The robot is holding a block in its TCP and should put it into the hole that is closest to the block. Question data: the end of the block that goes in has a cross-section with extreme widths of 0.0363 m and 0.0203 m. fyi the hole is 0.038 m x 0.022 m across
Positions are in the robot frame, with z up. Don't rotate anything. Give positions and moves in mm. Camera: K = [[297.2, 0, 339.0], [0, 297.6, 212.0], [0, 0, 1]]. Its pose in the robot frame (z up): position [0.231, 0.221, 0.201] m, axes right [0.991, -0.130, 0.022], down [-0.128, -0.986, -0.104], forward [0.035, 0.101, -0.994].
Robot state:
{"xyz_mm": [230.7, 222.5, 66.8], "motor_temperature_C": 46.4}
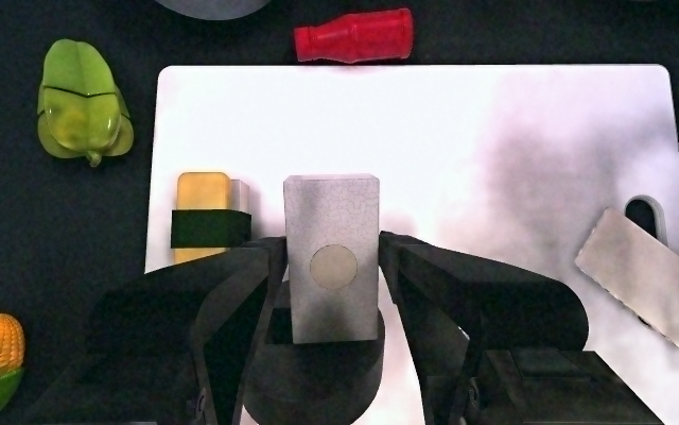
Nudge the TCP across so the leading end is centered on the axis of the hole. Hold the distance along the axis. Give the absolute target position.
[218.5, 226.9, 61.8]

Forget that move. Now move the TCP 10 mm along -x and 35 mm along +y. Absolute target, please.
[220.7, 257.5, 66.8]
